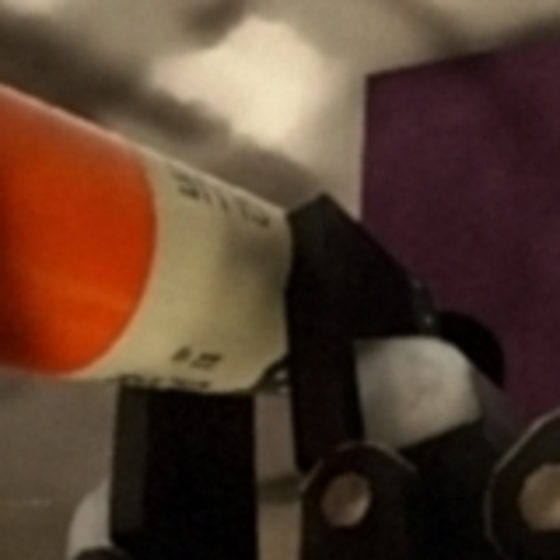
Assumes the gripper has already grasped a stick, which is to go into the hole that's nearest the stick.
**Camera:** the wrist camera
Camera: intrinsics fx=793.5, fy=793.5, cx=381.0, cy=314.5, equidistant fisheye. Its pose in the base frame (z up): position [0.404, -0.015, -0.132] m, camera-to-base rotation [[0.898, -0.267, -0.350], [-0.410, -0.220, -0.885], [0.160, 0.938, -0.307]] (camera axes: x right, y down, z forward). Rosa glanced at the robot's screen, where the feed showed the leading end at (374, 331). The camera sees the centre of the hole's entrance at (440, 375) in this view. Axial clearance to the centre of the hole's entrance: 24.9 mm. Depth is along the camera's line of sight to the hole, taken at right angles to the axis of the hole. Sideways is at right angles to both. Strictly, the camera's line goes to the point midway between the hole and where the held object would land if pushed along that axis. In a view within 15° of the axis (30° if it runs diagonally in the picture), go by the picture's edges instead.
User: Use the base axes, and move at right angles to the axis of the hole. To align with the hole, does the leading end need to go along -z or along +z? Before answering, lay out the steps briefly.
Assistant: Move down in the image ≈ 2.3 mm, along [-0.61, 0.00, 0.79]
Move farther from the camera ≈ -5.0 mm, along [-0.79, 0.00, -0.61]
z: 2.3 × 0.79 + -5.0 × -0.61 = 4.9 mm
Answer: +z
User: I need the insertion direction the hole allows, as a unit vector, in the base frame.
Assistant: [0.00, -1.00, 0.00]
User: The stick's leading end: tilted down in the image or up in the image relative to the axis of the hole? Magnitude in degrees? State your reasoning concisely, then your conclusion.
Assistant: Leading end at (374, 331)
50 mm back along its center line: (196, 286)
If it were straight, that would be at (208, 251)
The difference has a component of 37.4 px down in the image
At about 7.93 px/mm, that's 37.4 / 7.93 = 4.7 mm
Its tail end leans asin(4.7 / 50) = 5° that way, so its leading end points up in the image
Answer: Up, 5 degrees
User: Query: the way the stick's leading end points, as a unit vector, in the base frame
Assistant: [0.05, -1.00, -0.08]
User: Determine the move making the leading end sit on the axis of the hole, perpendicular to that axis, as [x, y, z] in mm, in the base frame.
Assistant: [2.6, 0.0, 4.9]
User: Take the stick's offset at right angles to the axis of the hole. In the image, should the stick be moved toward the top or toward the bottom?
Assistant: Bottom
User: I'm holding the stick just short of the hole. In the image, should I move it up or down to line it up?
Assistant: down
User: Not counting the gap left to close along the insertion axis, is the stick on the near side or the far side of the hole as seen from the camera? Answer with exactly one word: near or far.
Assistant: far
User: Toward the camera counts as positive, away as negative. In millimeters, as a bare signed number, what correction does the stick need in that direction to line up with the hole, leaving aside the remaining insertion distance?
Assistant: 5.0
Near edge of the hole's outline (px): (498, 402)
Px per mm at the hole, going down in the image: 4.9
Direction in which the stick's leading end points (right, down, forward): [0.44, 0.13, 0.89]
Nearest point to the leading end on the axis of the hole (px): (392, 353)
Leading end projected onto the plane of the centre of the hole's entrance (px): (424, 355)
